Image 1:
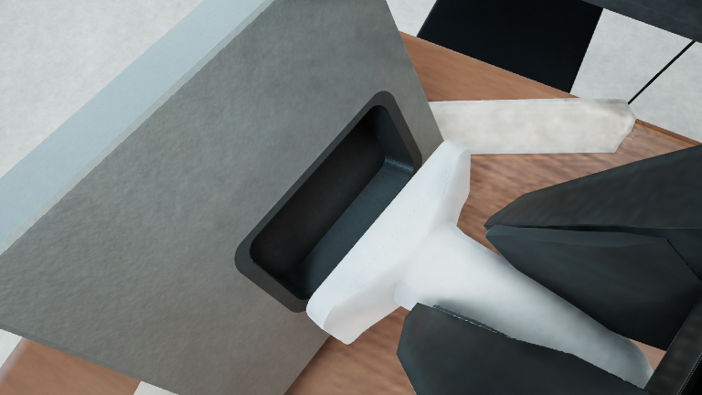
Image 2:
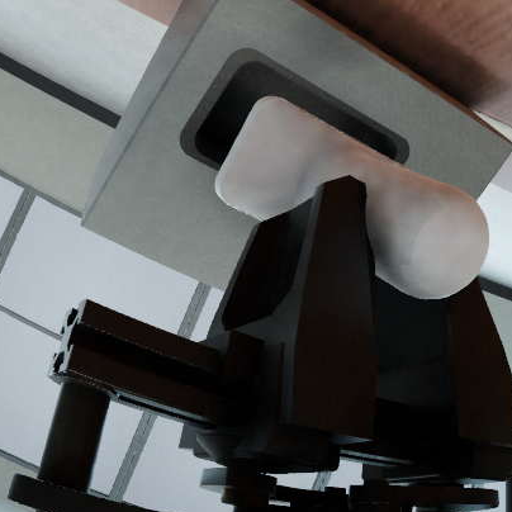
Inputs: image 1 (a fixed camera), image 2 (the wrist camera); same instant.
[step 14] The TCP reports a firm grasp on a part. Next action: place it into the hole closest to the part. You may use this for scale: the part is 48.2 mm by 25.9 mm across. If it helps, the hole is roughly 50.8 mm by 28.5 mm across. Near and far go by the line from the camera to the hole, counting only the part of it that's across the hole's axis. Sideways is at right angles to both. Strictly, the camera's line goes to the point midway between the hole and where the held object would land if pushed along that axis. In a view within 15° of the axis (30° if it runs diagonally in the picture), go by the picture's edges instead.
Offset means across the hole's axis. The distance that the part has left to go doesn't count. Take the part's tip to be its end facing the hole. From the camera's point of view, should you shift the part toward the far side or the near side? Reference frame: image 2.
The near side

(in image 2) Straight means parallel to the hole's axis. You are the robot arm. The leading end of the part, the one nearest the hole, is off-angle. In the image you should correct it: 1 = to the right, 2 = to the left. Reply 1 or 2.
1

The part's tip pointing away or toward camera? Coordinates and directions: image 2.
away

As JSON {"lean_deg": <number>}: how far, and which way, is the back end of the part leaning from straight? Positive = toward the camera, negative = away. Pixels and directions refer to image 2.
{"lean_deg": 8}
